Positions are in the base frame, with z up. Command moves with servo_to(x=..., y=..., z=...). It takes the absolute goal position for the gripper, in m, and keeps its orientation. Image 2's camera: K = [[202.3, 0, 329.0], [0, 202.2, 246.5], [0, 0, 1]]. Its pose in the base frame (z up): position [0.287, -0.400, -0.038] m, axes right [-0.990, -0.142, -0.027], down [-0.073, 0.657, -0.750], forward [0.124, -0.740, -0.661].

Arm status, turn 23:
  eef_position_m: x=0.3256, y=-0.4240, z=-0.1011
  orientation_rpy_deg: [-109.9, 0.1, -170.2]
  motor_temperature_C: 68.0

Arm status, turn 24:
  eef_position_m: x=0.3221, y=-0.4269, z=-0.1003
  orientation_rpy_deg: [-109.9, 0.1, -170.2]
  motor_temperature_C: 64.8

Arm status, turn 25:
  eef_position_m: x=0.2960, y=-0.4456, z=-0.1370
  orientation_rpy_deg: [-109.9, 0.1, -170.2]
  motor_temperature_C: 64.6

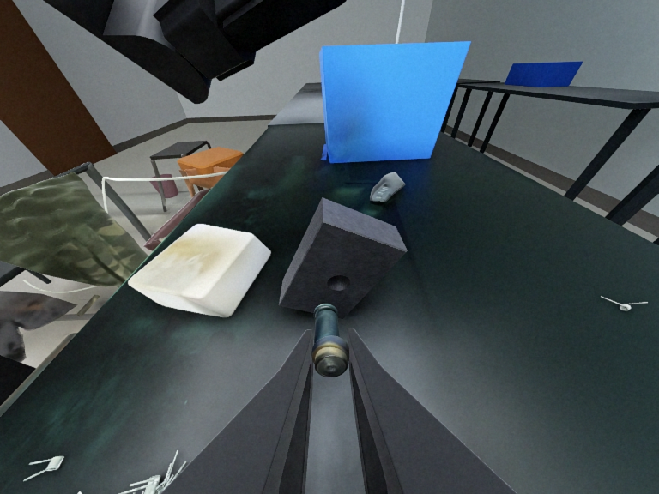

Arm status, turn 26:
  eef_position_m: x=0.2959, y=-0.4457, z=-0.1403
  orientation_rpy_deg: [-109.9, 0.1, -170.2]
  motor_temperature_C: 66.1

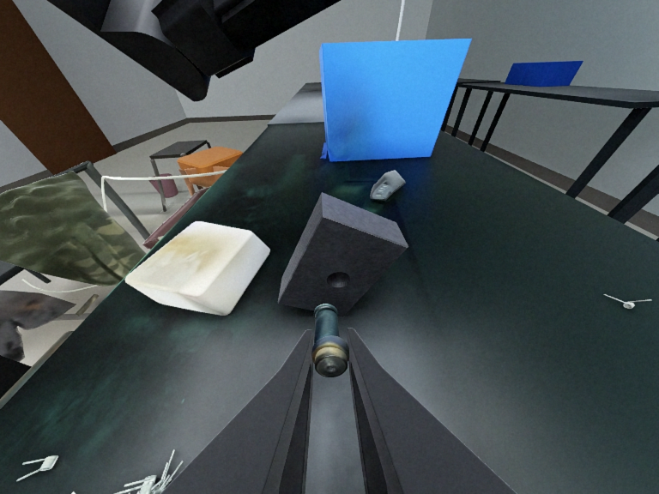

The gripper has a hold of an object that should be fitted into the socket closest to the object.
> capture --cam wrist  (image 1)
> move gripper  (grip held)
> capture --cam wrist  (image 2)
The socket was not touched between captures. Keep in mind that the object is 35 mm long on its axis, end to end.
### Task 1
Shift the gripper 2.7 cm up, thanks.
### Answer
servo_to(x=0.2959, y=-0.4457, z=-0.1133)
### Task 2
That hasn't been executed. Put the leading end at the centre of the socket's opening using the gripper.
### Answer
servo_to(x=0.2907, y=-0.4693, z=-0.1377)
